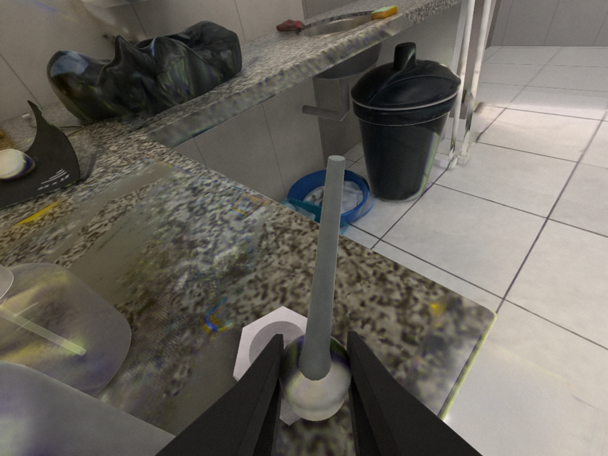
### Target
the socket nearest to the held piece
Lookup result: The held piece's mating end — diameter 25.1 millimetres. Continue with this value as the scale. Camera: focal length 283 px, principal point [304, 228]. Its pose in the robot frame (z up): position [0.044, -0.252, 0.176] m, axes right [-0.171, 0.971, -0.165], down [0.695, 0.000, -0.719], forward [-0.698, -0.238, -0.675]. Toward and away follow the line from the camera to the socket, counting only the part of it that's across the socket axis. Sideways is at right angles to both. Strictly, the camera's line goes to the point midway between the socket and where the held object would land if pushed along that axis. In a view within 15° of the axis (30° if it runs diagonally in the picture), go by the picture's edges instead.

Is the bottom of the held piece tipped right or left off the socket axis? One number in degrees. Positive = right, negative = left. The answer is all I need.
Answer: -5

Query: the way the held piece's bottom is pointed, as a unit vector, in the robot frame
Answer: [-0.05, -0.15, -0.99]

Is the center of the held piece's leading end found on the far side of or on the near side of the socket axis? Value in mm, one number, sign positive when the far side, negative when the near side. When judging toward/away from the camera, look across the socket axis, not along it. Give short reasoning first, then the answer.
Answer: Bottom at [314, 382], socket at [278, 348]
Gap along the axis ≈ 3.3 mm
Pushed straight in, it lands at [315, 385]
Its miss has a component of 50.9 px to the near side
Scale that way ≈ 2.37 px/mm
Offset = 50.9 / 2.37 = 21.5 mm
So: -21.5

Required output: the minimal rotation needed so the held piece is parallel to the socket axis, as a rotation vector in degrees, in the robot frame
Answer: [9, -3, 0]

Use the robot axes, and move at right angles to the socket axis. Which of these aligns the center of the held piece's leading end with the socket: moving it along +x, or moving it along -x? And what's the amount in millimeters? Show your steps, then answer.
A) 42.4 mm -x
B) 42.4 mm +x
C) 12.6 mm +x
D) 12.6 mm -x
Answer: Move right ≈ -7.6 mm, along [-0.60, 0.80, 0.00]
Move to the far side ≈ 21.5 mm, along [-0.80, -0.60, 0.00]
x: -7.6 × -0.6 + 21.5 × -0.8 = -12.6 mm
So: D

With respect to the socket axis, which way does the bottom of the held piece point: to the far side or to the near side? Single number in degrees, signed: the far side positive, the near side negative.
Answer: 8

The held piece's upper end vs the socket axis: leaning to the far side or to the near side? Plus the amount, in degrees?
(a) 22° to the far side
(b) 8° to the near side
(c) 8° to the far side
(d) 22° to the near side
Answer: b

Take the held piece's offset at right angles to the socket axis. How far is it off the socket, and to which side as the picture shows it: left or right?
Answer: 7.6 mm to the right

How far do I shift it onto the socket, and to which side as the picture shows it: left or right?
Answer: 7.6 mm to the left
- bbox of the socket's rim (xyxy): [249, 321, 307, 380]
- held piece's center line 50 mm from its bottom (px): [315, 329]
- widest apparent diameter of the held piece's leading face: 72 px
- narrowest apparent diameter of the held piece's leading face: 65 px
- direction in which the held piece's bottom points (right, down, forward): [0.03, 0.67, 0.74]
